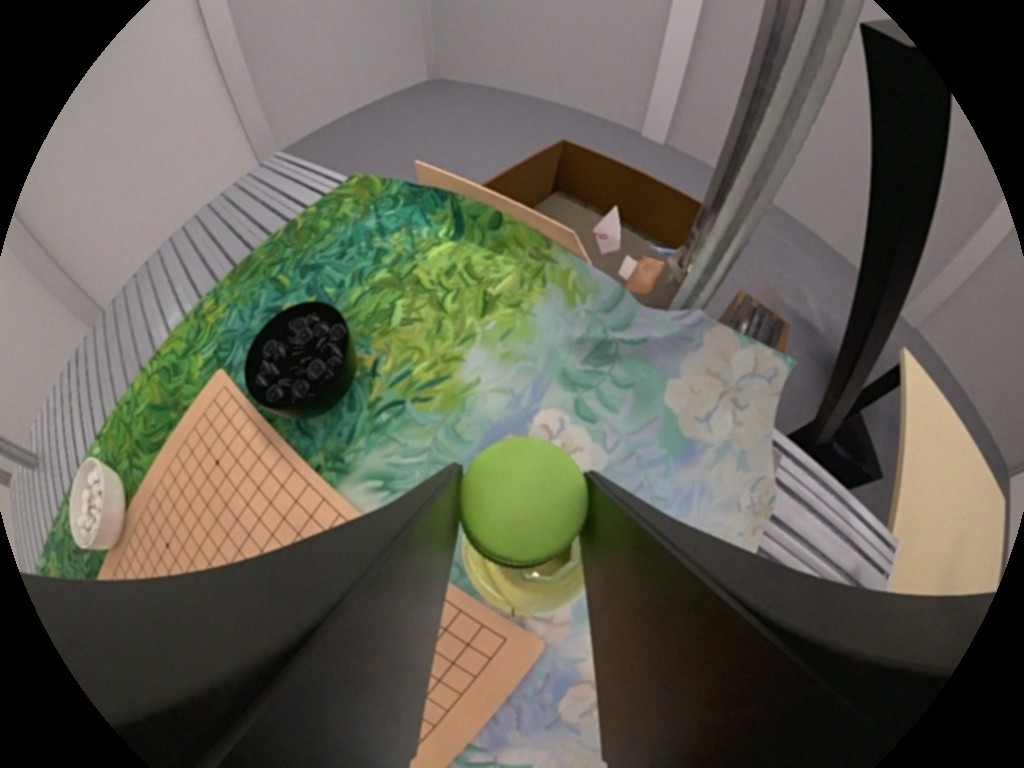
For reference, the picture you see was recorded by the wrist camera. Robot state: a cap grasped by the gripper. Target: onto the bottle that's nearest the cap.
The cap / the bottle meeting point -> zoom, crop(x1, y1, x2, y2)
crop(420, 420, 630, 630)
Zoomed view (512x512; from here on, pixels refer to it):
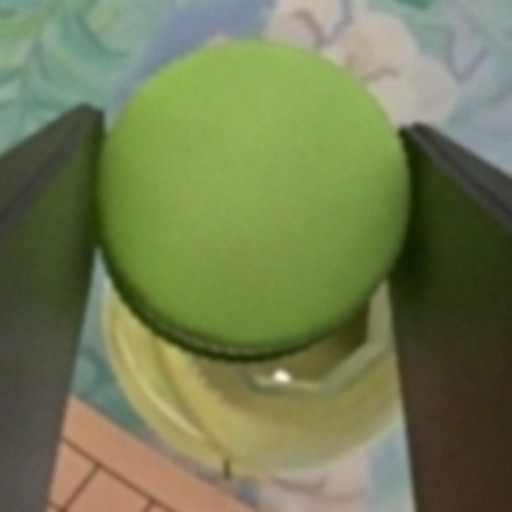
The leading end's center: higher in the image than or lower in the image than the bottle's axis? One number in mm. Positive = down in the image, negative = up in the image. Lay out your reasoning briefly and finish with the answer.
Leading end at (243, 217), bottle at (306, 304)
Gap along the axis ≈ 16.5 mm
Pushed straight on, it lands at (238, 231)
Its miss has a component of 74.4 px up in the image
Scale that way ≈ 7.57 px/mm
Offset = 74.4 / 7.57 = 9.8 mm
Answer: -9.8
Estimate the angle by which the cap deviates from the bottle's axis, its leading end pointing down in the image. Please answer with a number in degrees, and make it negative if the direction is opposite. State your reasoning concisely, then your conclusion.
Leading end at (243, 217)
10 mm back along its center line: (249, 205)
If it were straight, that would be at (246, 206)
The difference has a component of 1.2 px up in the image
At about 9.69 px/mm, that's 1.2 / 9.69 = 0.1 mm
Its tail end leans asin(0.1 / 10) = 1° that way, so its leading end points down in the image
Answer: 1
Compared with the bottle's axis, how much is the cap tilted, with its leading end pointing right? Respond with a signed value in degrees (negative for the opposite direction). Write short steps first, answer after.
Leading end at (243, 217)
10 mm back along its center line: (249, 205)
If it were straight, that would be at (246, 206)
The difference has a component of 2.4 px right
At about 9.93 px/mm, that's 2.4 / 9.93 = 0.2 mm
Its tail end leans asin(0.2 / 10) = 1° that way, so its leading end points left
Answer: -1
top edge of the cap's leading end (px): (242, 76)
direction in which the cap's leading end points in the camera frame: [-0.04, 0.45, 0.89]
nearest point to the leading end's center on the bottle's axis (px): (322, 302)
